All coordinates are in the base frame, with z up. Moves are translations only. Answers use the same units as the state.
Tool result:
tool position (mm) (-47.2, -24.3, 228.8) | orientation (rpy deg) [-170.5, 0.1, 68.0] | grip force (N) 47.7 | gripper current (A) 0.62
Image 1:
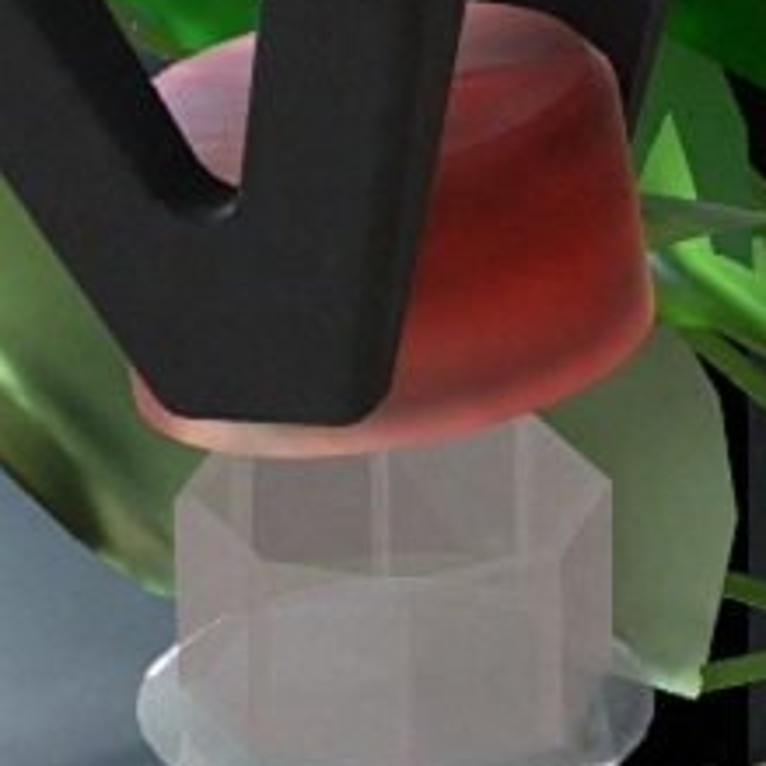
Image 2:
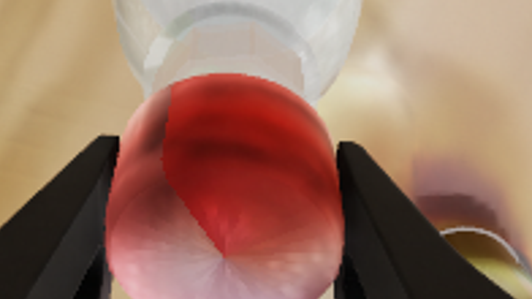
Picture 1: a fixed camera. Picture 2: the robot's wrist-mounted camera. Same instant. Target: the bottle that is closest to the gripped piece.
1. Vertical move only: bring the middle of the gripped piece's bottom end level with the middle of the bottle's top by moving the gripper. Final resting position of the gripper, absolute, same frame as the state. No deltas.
(-47.2, -24.3, 218.8)
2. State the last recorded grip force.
47.7 N
